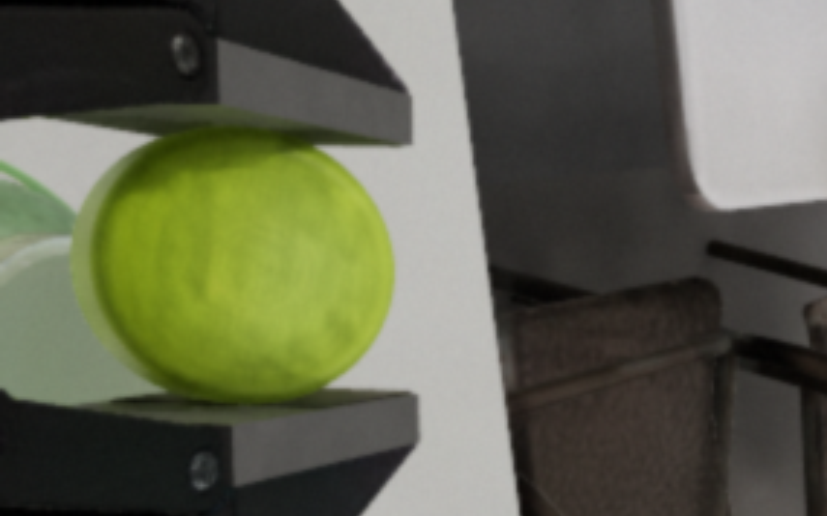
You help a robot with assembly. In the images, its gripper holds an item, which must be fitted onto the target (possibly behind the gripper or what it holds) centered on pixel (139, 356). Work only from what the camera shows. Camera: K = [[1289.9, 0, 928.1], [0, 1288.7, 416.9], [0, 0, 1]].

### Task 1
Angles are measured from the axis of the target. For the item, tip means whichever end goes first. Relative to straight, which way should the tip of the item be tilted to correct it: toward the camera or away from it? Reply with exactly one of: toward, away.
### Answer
toward
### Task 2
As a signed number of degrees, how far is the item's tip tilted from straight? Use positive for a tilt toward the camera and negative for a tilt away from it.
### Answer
-25.3°
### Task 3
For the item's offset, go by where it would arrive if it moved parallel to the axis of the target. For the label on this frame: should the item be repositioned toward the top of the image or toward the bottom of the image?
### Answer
Bottom
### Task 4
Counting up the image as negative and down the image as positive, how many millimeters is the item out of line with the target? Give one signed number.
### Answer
-11 mm
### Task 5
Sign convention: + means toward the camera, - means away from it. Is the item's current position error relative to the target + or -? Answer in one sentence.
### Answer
The error is +.
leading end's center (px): (229, 267)
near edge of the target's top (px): (32, 359)
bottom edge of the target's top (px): (144, 460)
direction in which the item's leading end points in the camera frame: [-0.67, -0.07, 0.74]
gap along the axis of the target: 0.022 m
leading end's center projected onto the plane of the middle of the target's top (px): (99, 270)
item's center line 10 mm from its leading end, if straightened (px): (294, 266)
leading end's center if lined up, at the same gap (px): (268, 358)
